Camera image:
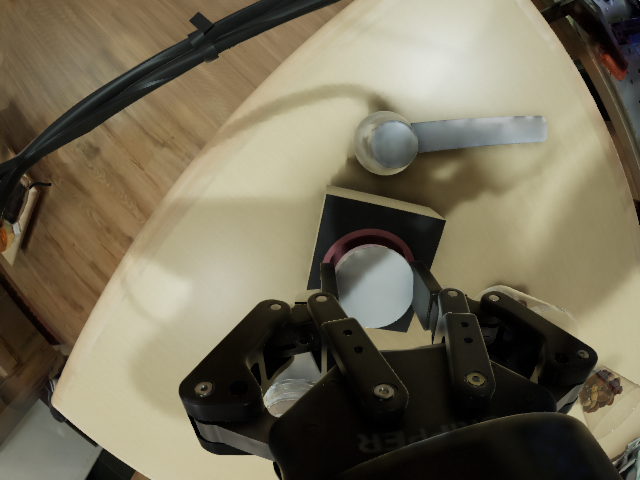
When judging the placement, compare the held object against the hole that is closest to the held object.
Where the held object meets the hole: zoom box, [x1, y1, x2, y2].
[290, 180, 450, 340]
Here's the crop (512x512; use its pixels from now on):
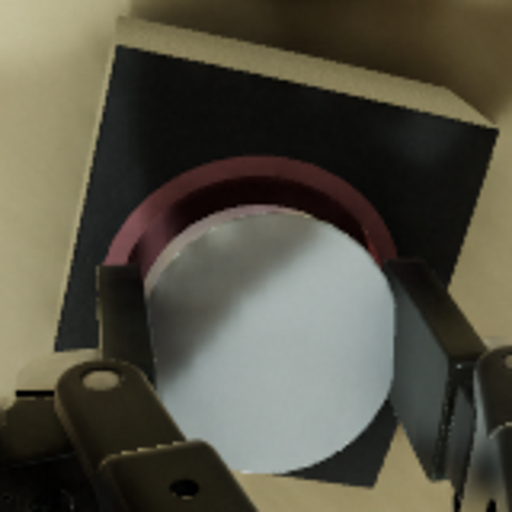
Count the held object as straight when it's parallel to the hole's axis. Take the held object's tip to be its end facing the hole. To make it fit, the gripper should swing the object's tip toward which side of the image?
Right
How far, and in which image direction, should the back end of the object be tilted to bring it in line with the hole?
5° to the left
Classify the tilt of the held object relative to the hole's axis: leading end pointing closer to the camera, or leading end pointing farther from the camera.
Farther
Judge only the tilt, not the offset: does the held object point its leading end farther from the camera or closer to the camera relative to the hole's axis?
Farther
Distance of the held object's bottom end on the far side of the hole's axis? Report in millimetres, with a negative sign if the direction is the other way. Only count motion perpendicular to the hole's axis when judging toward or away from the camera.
0.5
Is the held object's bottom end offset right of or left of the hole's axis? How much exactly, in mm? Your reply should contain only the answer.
Left, 0.2 mm
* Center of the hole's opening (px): x=252, y=303
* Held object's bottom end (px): x=257, y=328
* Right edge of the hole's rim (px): x=380, y=266
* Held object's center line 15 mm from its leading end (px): x=270, y=344
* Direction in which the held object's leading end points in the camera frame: [0.01, -0.05, 1.00]
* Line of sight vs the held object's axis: 14°
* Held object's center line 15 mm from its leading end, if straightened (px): x=268, y=369
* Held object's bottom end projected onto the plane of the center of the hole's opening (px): x=251, y=305
